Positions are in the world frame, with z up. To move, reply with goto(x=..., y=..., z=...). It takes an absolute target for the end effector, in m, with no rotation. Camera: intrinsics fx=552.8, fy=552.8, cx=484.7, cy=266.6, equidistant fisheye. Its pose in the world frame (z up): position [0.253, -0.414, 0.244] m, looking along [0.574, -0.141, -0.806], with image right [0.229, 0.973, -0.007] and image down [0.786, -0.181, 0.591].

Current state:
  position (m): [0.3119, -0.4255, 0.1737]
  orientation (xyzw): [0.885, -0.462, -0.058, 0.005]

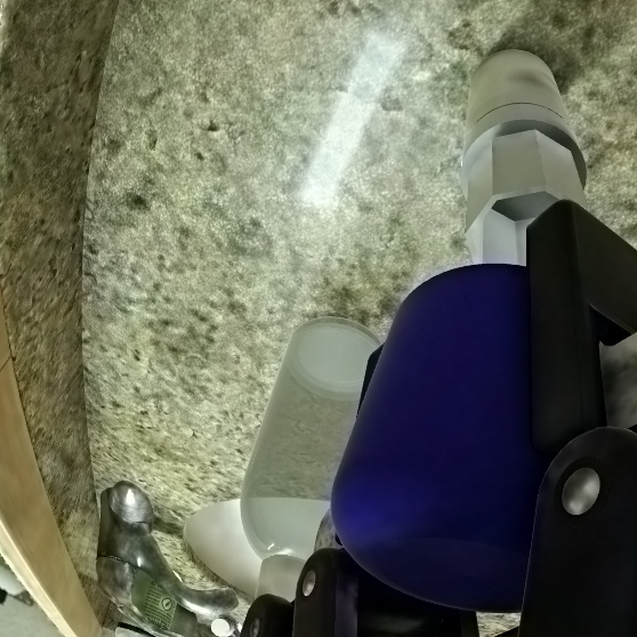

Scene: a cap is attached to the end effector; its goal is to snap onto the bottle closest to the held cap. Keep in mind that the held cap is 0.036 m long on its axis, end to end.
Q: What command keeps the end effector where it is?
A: goto(x=0.3119, y=-0.4255, z=0.1737)

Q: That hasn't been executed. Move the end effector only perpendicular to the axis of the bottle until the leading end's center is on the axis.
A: goto(x=0.3219, y=-0.4204, z=0.1737)
